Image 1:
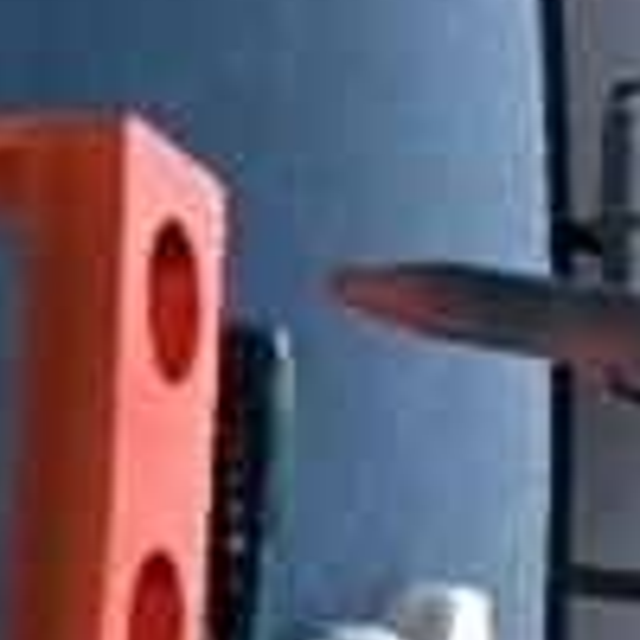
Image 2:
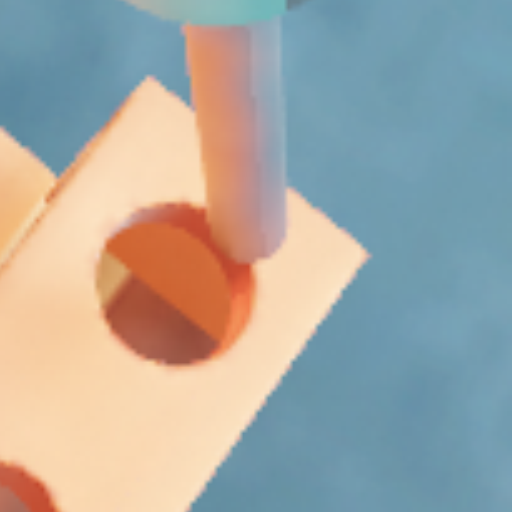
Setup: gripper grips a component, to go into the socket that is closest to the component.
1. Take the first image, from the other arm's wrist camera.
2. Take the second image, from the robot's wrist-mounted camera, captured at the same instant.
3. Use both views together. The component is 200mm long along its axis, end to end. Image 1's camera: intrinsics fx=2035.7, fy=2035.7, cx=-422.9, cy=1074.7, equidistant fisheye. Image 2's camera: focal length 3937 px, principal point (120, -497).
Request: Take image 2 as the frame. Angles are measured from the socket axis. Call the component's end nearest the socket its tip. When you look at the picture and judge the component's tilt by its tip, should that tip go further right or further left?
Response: The tip should go further left.
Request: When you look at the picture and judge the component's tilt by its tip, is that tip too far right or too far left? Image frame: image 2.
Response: The tip is too far right.
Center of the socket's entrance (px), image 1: (175, 303)
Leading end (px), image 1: (331, 283)
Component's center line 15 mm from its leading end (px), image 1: (515, 313)
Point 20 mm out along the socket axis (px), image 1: (437, 311)
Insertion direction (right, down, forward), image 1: [-0.81, -0.17, 0.56]
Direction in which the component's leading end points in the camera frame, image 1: [-0.66, -0.34, 0.68]
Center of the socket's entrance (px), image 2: (175, 283)
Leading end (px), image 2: (251, 250)
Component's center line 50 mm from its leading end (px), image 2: (236, 76)
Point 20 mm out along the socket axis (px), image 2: (235, 228)
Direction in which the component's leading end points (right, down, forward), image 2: [0.05, 0.39, 0.92]
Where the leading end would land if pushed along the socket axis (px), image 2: (216, 280)
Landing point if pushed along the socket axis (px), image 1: (187, 280)
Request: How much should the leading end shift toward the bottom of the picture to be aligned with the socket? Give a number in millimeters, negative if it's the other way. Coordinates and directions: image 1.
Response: 2
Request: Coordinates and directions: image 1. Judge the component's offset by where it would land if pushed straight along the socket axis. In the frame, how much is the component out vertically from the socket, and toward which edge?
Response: 2 mm, toward the top edge
